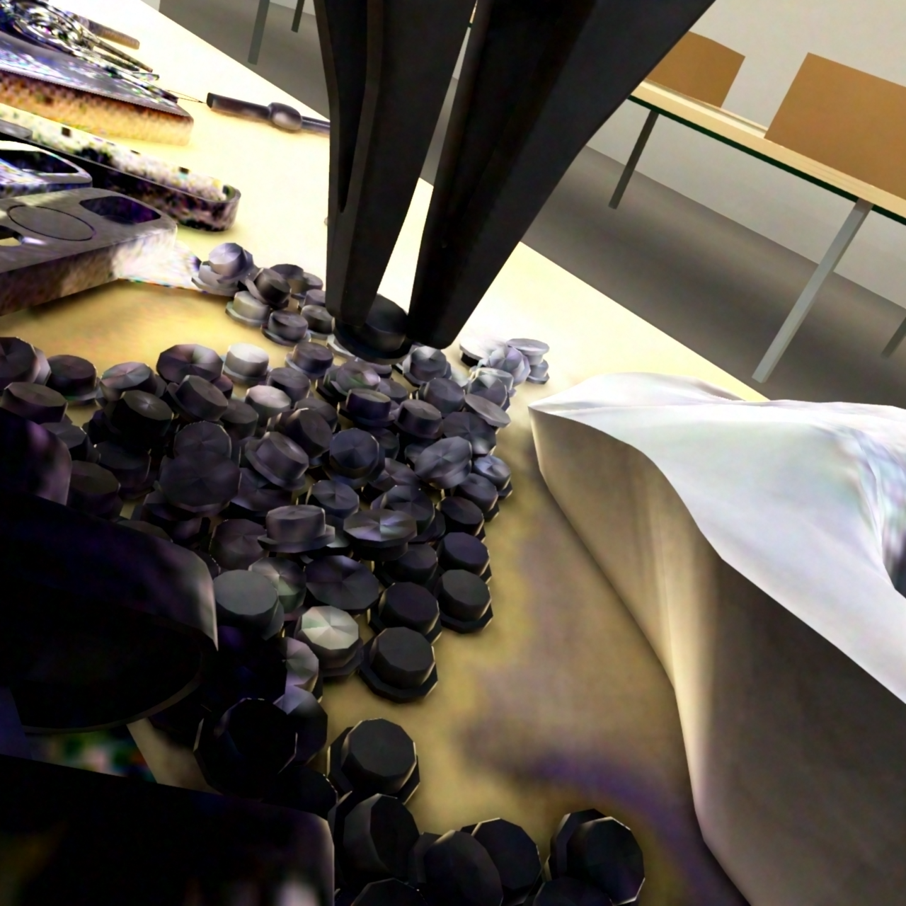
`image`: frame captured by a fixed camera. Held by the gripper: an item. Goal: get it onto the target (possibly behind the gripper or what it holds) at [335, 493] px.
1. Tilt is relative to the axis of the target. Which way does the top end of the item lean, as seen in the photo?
Right
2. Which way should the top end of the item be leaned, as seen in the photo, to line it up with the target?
Left
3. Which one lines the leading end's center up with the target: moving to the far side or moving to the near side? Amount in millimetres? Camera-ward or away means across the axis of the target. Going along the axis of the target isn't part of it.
Far side, 6 mm
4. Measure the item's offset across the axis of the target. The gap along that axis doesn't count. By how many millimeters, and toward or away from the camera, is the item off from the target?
6 mm toward the camera.
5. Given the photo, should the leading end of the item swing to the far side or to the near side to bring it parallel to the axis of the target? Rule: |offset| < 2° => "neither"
Near side
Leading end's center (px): (370, 336)
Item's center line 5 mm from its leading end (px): (381, 312)
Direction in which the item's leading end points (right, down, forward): [-0.41, 0.66, 0.63]
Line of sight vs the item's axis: 55°
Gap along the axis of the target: 35 mm
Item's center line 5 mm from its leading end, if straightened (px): (379, 308)
